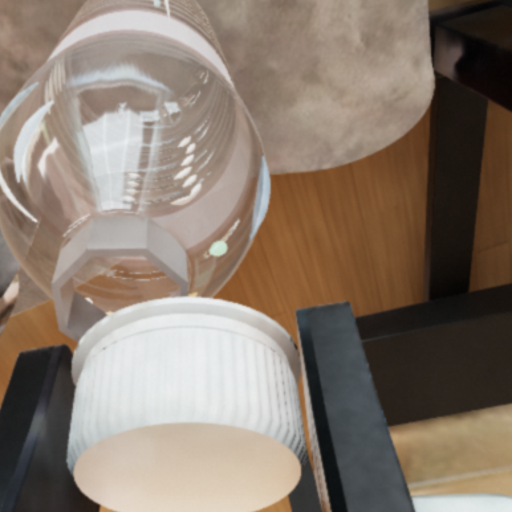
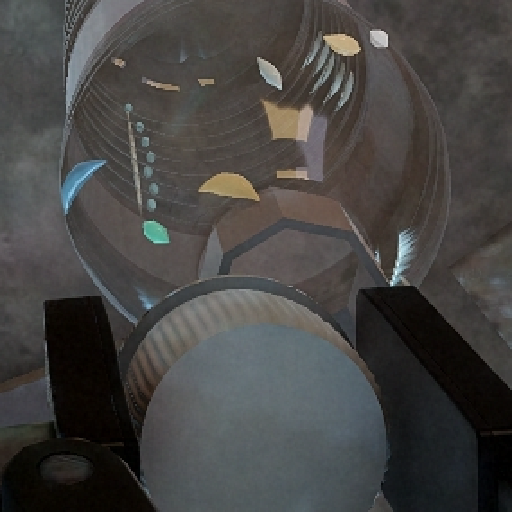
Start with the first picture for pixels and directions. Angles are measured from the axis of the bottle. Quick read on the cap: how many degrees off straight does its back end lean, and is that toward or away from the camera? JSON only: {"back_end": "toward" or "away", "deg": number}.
{"back_end": "away", "deg": 12.4}
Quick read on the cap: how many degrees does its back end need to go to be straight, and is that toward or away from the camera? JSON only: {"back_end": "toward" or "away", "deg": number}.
{"back_end": "toward", "deg": 12.4}
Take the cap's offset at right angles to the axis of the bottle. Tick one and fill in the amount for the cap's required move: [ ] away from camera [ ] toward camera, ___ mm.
Away from camera, 5.1 mm
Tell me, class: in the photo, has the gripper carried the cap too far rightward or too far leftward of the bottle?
It has carried it too far rightward.
